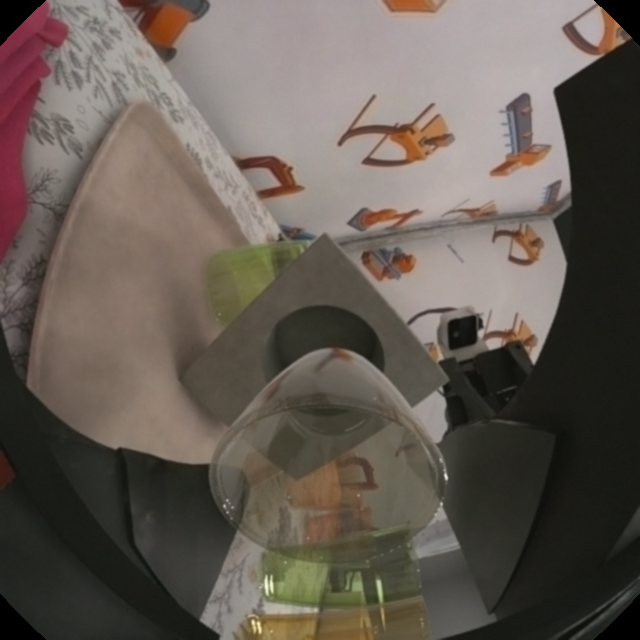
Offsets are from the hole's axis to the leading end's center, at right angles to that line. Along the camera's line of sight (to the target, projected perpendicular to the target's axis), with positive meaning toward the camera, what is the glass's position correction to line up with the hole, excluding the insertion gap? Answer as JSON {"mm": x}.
{"mm": 11.0}
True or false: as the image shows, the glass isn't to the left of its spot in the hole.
True
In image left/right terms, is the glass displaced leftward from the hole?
No
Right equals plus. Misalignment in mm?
6.7 mm
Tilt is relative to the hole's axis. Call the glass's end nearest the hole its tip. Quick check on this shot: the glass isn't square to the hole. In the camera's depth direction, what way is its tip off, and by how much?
Away from the camera, 6°
